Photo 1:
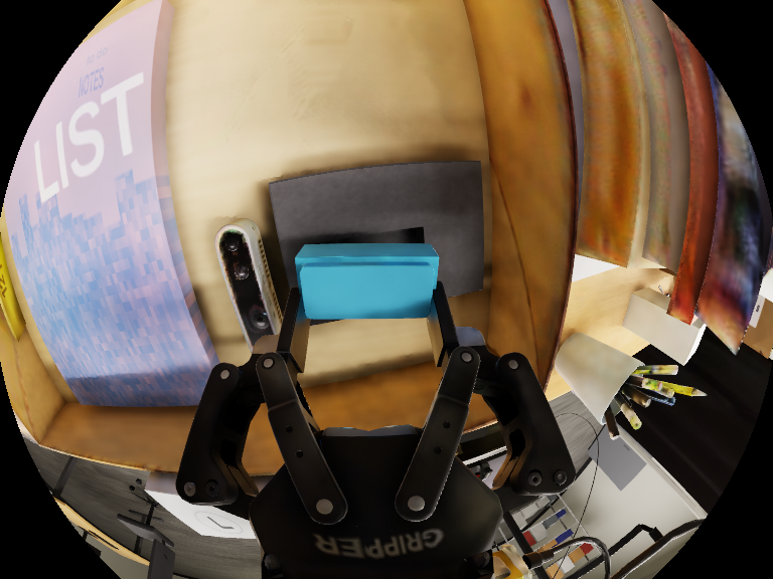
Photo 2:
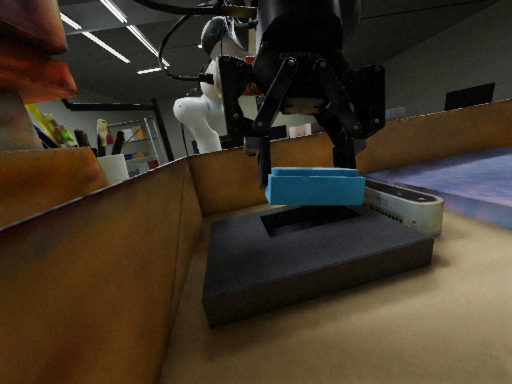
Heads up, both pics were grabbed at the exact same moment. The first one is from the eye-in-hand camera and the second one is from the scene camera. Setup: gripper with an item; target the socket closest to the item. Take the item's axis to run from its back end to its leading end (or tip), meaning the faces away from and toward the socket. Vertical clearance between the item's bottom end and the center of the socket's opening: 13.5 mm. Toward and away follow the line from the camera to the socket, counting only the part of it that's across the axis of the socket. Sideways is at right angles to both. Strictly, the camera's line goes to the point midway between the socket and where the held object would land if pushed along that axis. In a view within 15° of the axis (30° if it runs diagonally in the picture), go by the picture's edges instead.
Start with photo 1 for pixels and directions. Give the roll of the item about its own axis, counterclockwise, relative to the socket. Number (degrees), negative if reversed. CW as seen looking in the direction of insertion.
-7
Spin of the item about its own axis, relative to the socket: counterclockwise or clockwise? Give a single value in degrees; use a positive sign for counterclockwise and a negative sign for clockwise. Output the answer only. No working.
-7
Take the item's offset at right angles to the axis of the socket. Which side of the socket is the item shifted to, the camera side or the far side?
The camera side, 2.2 mm.
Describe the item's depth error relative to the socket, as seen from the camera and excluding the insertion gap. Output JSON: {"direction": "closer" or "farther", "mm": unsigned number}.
{"direction": "closer", "mm": 2.2}
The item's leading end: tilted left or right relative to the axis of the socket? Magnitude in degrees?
Right, 12 degrees
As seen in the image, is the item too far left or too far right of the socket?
Too far left
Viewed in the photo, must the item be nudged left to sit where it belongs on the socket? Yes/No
No
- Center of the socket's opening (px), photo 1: (368, 266)
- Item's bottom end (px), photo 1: (367, 272)
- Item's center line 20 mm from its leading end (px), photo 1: (366, 290)
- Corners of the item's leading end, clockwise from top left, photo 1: (304, 244), (430, 243), (425, 298), (310, 299)
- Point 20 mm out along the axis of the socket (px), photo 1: (375, 277)
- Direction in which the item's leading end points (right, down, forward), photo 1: [-0.05, -0.45, 0.89]
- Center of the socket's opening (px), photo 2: (306, 216)
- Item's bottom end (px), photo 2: (309, 199)
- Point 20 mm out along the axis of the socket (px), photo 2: (304, 192)
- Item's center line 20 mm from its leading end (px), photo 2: (310, 173)
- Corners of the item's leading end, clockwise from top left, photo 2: (265, 195), (339, 195), (362, 205), (270, 205)
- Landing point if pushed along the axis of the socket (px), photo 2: (310, 215)
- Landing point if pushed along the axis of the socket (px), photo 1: (363, 265)
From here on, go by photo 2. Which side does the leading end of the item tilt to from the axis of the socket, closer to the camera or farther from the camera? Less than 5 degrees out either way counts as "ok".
Closer
